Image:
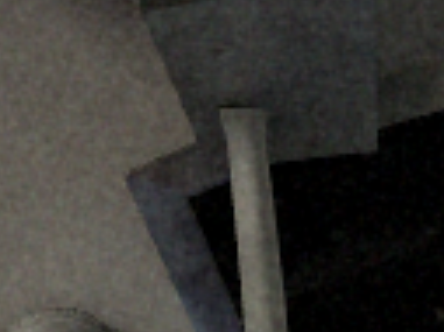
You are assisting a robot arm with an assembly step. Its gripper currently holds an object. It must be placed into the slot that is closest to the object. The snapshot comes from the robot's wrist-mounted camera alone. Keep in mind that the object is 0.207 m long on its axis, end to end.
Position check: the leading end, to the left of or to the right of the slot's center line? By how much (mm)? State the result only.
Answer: Right, 1.7 mm
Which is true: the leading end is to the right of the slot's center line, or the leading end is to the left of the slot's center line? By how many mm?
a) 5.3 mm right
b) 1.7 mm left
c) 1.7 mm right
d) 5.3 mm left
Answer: c
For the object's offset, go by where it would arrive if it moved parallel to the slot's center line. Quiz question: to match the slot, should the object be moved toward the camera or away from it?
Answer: Away from it
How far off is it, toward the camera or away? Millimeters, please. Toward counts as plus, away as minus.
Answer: +3.0 mm
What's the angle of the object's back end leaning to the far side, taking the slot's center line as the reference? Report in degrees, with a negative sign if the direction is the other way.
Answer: -4
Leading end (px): [242, 108]
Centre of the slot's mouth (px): [236, 109]
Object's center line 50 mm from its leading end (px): [260, 264]
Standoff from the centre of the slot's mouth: 2.3 mm
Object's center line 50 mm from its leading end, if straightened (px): [265, 270]
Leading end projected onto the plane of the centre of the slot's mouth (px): [241, 102]
